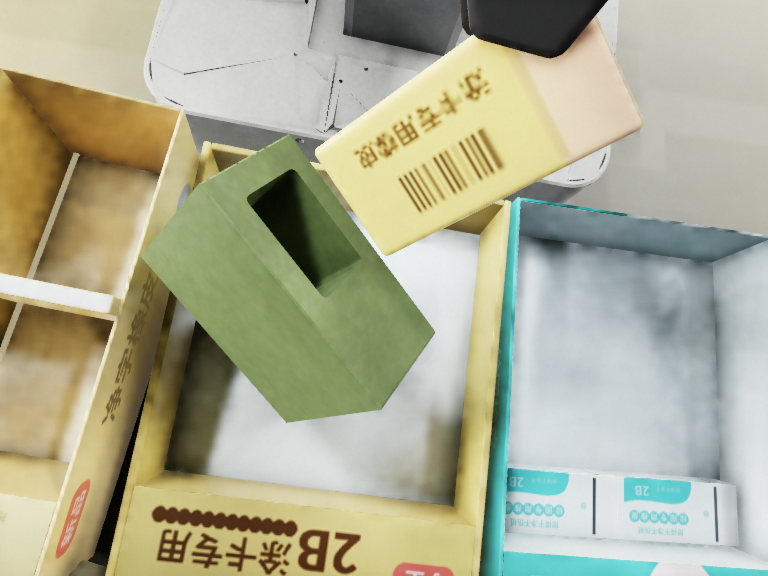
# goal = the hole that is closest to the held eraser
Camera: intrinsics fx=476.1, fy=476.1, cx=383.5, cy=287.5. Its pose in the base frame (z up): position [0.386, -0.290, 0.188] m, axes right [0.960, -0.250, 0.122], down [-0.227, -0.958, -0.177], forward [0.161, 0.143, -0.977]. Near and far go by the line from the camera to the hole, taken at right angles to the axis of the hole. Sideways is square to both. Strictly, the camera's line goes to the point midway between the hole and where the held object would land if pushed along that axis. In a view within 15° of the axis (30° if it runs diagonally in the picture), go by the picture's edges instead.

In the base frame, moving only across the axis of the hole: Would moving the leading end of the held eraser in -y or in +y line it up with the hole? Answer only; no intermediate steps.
-y

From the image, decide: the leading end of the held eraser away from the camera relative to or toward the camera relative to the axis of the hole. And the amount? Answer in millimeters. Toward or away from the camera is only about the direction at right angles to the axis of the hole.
2.7 mm away

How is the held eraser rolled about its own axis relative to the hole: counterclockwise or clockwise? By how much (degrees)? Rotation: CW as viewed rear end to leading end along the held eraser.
2° counterclockwise

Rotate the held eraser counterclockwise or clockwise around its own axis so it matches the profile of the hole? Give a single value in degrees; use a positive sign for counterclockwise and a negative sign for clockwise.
-2

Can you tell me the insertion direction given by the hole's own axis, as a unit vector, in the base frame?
[-0.55, 0.00, -0.84]

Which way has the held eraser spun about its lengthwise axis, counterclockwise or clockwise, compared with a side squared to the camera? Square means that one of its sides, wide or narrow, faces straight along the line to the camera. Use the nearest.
counterclockwise

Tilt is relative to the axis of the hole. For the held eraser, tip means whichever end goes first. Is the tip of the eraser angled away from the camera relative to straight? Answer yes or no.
no

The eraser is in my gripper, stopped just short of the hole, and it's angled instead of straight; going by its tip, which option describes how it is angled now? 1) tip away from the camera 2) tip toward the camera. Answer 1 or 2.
2

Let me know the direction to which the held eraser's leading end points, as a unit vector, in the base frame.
[-0.74, -0.07, -0.66]
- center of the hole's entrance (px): (308, 232)
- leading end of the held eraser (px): (360, 196)
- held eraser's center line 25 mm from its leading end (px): (461, 134)
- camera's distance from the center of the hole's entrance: 11.5 cm
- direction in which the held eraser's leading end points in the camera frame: [-0.78, 0.36, 0.52]
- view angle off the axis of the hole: 39°
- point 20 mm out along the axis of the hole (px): (358, 197)
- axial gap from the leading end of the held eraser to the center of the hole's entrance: 18.2 mm
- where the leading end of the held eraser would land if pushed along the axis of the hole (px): (315, 227)
